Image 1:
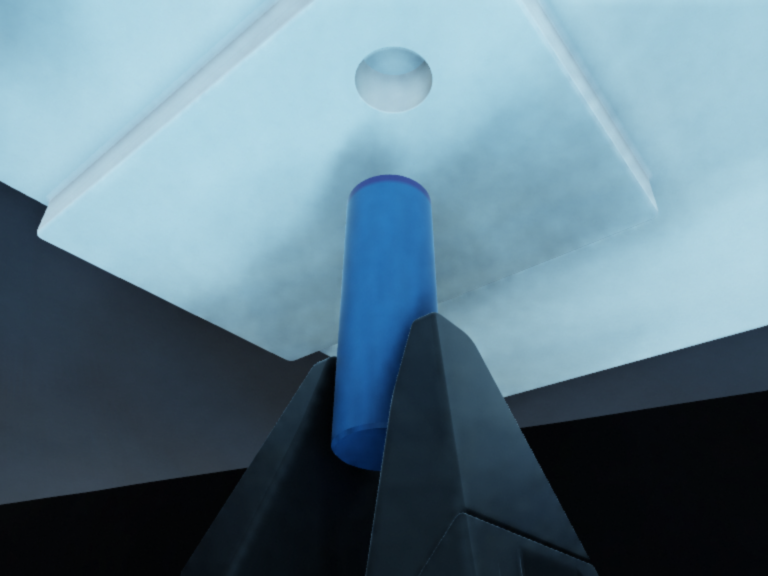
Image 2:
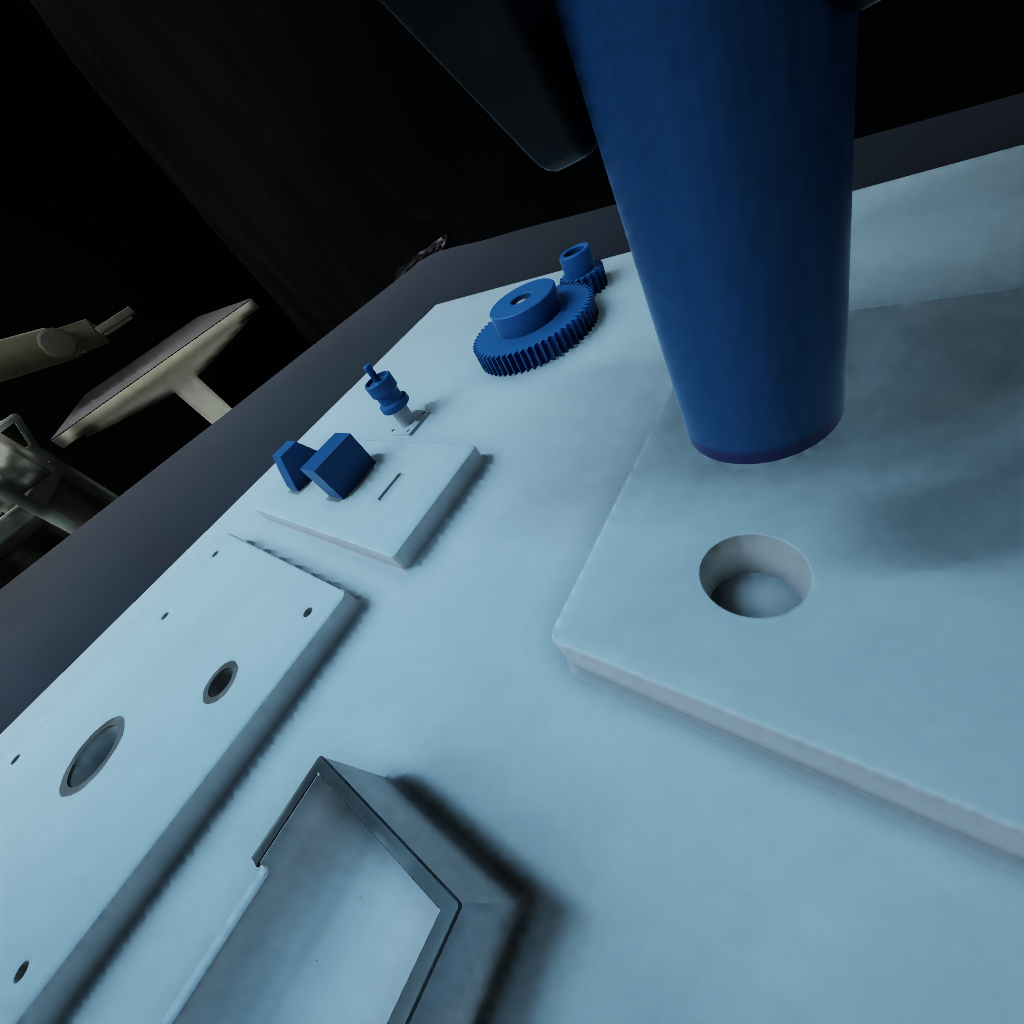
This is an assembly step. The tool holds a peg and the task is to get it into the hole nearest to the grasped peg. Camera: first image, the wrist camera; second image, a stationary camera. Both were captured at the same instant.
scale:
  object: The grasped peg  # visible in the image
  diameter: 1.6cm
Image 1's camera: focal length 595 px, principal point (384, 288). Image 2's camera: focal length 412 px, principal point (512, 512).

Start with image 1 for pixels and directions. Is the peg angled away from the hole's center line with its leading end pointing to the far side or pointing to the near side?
Far side
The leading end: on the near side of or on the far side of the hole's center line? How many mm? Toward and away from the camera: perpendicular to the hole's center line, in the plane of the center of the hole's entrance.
Far side, 2 mm
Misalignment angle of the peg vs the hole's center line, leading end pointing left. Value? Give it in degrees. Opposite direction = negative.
1
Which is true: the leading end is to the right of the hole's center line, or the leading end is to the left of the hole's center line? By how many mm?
0 mm
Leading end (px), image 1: (389, 205)
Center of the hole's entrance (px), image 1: (393, 82)
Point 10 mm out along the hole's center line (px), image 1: (393, 112)
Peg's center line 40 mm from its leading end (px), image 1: (388, 392)
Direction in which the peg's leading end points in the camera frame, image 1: [0.01, -0.78, 0.62]
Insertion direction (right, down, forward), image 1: [0.02, -0.83, 0.56]
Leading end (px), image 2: (759, 416)
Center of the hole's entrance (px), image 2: (752, 572)
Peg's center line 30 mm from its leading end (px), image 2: (714, 114)
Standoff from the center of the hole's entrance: 34 mm
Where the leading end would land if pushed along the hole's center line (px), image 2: (764, 568)
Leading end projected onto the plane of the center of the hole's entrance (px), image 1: (391, 89)
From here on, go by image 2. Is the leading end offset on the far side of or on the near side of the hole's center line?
Far side
